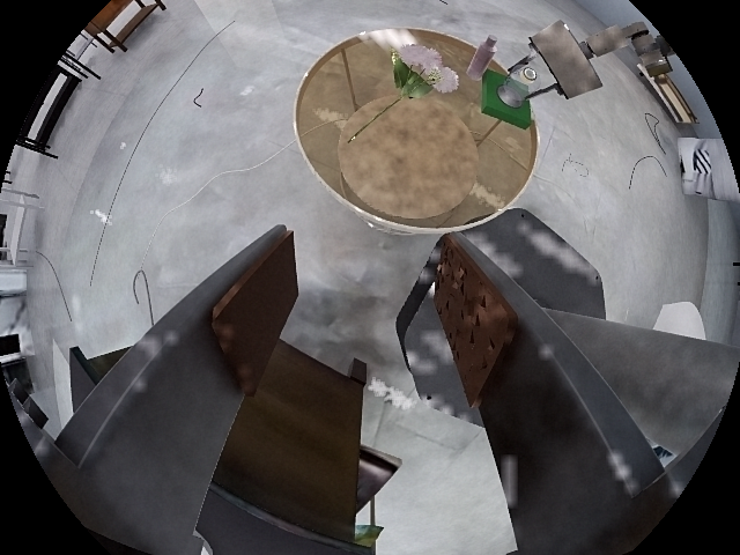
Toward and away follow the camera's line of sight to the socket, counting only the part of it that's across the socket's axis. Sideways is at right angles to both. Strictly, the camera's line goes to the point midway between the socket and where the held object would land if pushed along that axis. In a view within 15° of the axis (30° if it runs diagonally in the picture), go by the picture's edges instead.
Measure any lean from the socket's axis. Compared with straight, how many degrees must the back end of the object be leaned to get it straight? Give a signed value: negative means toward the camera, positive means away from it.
+22°
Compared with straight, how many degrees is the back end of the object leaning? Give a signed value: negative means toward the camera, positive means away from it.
-22°
